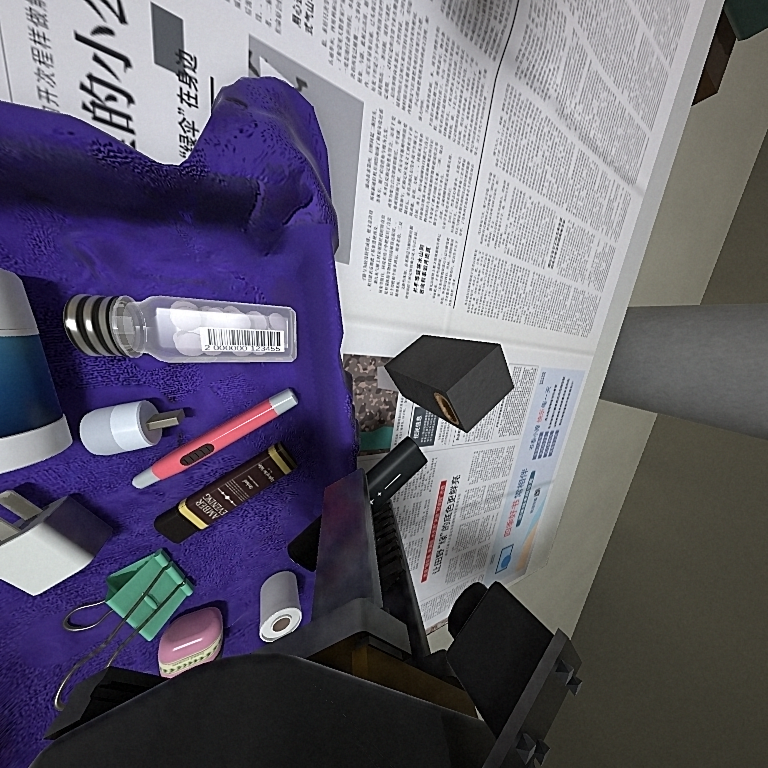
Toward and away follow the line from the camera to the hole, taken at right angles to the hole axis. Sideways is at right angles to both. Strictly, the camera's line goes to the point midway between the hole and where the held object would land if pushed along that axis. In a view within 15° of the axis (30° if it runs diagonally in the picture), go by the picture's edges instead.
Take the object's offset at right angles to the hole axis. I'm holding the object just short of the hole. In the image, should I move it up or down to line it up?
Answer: up
